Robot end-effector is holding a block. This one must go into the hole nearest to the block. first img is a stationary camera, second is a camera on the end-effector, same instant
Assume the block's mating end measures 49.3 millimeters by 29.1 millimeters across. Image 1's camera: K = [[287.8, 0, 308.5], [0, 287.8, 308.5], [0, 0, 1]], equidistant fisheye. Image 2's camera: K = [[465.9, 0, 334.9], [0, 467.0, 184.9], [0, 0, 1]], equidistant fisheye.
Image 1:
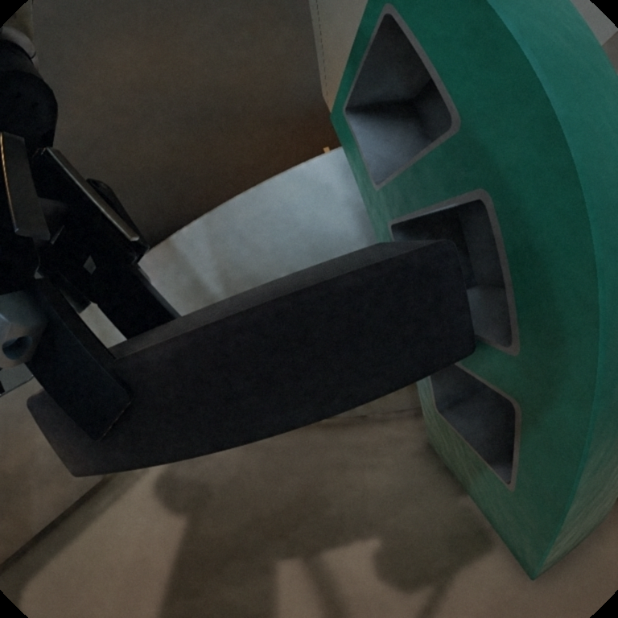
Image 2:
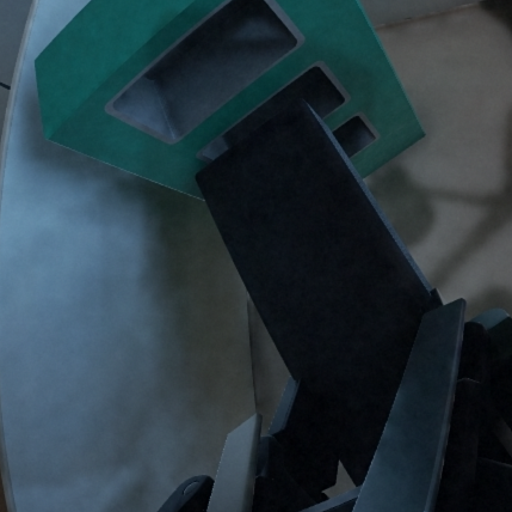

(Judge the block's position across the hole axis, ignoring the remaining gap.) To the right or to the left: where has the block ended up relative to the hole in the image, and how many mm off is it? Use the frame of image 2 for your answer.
To the left, 8.9 mm
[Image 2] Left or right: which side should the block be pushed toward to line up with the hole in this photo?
right
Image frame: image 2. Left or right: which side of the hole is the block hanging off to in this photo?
left
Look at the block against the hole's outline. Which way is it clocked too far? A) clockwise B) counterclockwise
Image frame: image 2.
A
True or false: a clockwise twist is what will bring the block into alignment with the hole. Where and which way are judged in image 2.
False
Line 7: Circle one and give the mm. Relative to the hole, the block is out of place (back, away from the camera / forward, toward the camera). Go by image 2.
Back, away from the camera, 7.3 mm
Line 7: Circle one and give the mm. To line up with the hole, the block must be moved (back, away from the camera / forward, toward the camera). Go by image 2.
Forward, toward the camera, 7.3 mm
